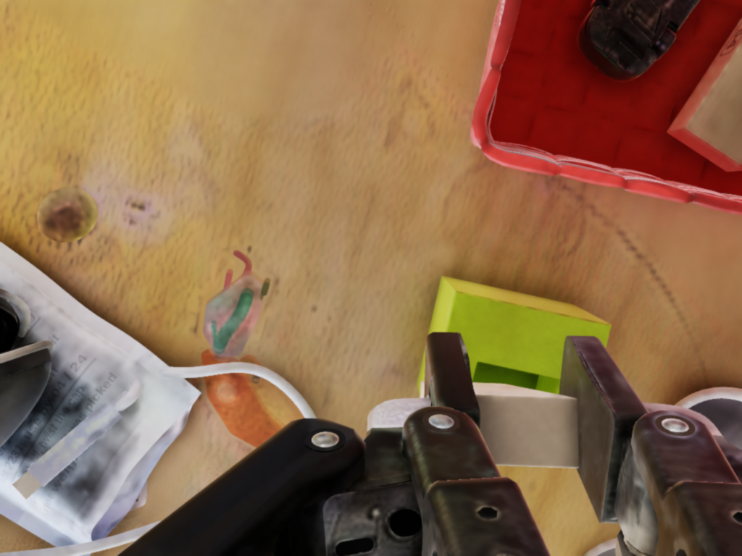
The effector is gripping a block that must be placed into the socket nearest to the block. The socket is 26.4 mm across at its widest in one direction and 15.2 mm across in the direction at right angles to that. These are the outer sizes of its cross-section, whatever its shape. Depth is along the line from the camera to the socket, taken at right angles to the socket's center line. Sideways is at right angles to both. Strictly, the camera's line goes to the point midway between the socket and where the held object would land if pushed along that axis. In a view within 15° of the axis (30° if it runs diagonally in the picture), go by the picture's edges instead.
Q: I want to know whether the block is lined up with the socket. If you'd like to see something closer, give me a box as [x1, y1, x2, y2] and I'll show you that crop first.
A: [220, 156, 620, 556]
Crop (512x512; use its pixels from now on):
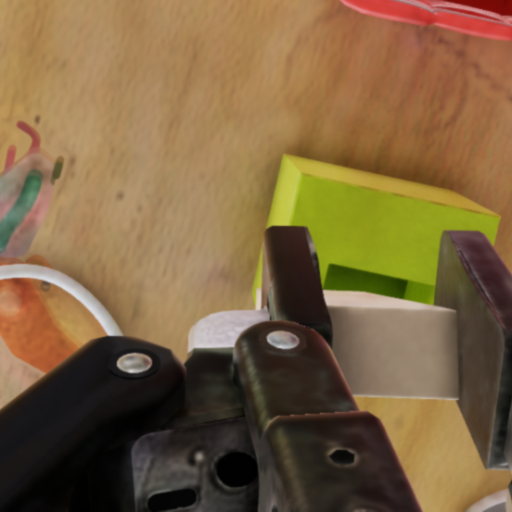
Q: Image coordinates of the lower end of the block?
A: (309,319)
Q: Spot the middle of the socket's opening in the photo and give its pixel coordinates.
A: (376,306)
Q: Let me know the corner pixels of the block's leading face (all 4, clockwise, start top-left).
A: (256,287), (364,291), (363,352), (254,348)
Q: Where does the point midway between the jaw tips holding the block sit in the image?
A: (367,281)
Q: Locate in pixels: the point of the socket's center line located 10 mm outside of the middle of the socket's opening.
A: (384,317)
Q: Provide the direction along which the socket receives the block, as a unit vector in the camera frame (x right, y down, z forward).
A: [0.00, -0.10, 1.00]
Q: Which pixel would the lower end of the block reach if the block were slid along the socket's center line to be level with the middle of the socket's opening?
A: (306,313)
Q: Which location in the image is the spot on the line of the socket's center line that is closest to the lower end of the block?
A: (381,312)
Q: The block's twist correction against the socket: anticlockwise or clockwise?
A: The twist correction is clockwise.
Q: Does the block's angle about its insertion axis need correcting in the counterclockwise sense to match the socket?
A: No.
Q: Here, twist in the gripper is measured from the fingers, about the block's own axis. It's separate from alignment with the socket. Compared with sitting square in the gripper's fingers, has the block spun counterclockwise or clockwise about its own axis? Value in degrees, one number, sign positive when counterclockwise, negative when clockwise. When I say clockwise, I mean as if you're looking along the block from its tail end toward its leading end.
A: -1
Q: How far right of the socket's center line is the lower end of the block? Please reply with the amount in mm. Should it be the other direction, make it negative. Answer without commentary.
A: -14.8
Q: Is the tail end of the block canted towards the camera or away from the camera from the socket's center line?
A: Towards
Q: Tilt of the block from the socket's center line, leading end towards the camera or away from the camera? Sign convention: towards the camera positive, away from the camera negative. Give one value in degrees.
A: -8
